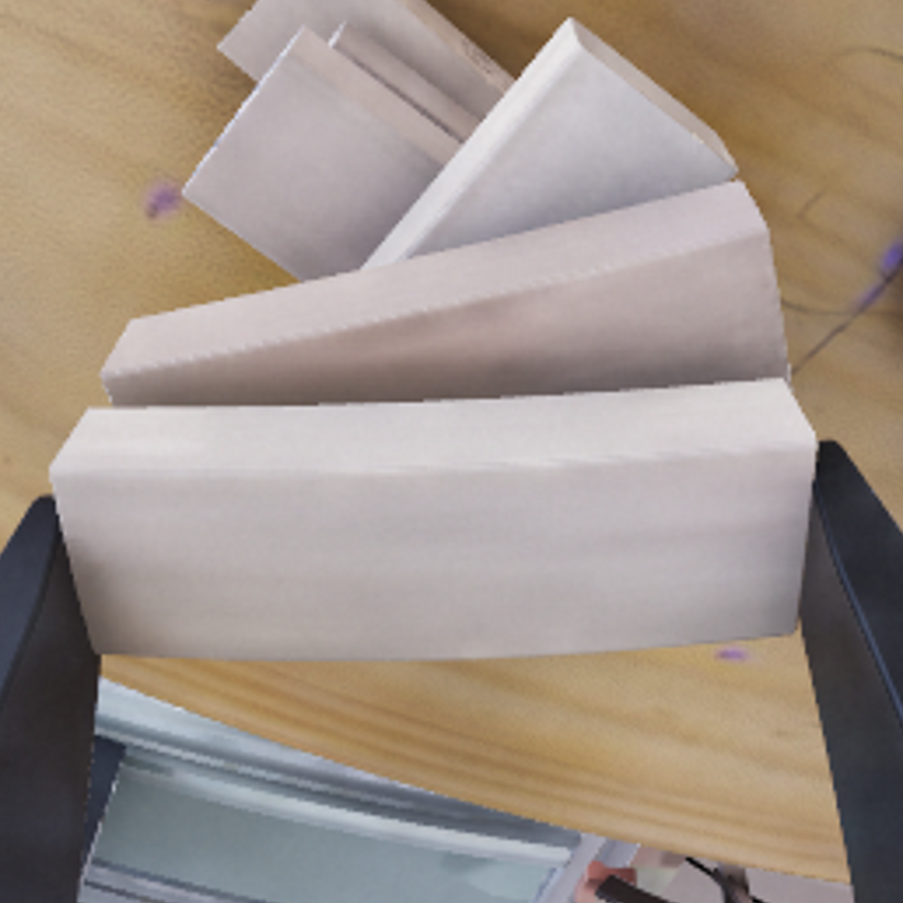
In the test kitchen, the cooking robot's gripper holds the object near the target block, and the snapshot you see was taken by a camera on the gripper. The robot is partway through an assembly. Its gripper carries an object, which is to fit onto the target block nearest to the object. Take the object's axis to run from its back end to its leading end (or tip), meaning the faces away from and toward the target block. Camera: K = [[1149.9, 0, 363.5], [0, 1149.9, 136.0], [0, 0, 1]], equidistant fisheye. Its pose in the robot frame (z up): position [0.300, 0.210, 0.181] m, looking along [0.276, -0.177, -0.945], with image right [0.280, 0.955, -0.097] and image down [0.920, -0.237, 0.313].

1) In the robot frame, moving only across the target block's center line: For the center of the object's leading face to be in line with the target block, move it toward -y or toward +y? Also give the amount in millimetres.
3.0 mm +y

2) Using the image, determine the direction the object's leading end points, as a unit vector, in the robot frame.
[0.07, -0.03, -1.00]

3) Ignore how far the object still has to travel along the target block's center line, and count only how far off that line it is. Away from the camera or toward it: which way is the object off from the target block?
away

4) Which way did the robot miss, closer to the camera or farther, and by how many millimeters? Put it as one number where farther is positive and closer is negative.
+8.9 mm

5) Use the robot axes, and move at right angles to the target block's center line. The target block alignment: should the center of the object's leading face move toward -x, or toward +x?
-x

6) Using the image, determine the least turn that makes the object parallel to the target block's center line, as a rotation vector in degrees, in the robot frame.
[2, 4, 0]

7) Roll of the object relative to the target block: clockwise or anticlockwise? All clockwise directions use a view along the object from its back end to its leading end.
Clockwise

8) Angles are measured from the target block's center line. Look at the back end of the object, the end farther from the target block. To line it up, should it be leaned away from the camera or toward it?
Away

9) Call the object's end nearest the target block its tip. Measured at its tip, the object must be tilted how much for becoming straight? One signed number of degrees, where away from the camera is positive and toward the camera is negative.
-4°

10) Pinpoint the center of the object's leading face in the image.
x=437, y=496

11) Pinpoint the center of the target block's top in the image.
x=446, y=404

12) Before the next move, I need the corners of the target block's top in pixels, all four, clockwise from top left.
x=94, y=372, x=769, y=221, x=798, y=420, x=170, y=543

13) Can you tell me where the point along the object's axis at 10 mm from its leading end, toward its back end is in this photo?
x=434, y=547

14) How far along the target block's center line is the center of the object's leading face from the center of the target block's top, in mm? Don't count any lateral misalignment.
5.1 mm

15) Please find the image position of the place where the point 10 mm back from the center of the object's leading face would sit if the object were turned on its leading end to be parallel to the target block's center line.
x=433, y=553

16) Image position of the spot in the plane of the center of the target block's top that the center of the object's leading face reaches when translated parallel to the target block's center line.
x=439, y=470

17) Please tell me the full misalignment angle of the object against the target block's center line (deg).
5
